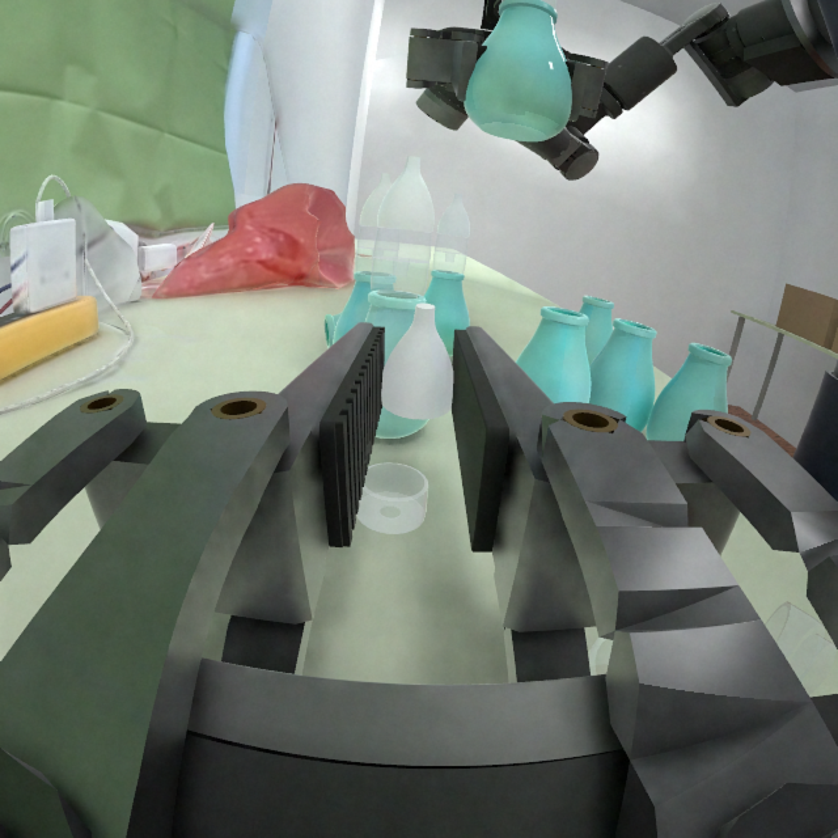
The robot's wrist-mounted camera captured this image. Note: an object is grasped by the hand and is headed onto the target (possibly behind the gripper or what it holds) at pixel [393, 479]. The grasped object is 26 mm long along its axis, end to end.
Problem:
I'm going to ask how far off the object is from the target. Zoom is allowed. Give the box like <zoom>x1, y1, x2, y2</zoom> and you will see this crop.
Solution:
<zoom>230, 240, 590, 600</zoom>
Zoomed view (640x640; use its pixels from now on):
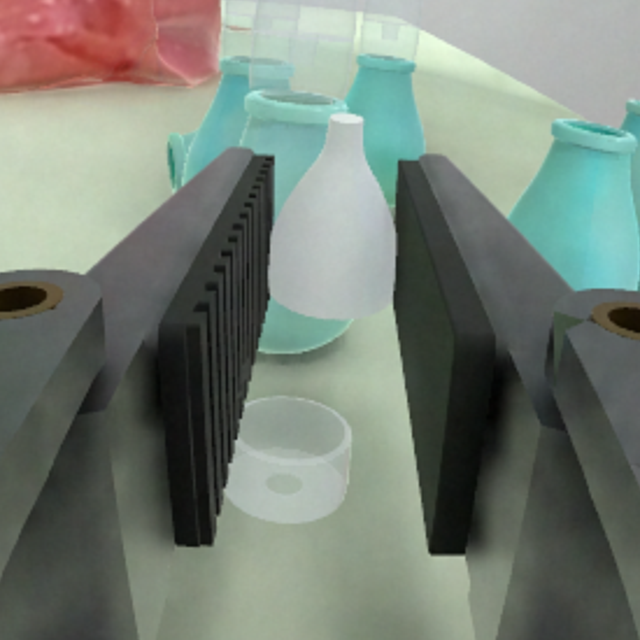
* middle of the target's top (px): (289, 426)
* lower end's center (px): (330, 285)
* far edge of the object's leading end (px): (332, 255)
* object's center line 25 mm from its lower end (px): (346, 125)
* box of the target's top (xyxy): [226, 394, 351, 464]
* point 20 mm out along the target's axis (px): (302, 308)
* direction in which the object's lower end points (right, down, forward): [-0.09, 0.84, 0.53]
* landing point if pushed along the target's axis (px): (315, 404)

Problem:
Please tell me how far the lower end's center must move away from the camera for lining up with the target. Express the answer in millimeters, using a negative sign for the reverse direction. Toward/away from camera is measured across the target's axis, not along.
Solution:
-7.5

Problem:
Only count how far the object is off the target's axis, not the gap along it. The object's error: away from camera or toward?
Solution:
Away from the camera.

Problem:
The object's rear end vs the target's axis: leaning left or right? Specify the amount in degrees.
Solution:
left, 1°

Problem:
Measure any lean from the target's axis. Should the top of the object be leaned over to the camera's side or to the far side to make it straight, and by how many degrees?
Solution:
To the far side, 7 degrees.

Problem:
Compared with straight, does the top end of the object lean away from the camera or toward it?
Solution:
toward
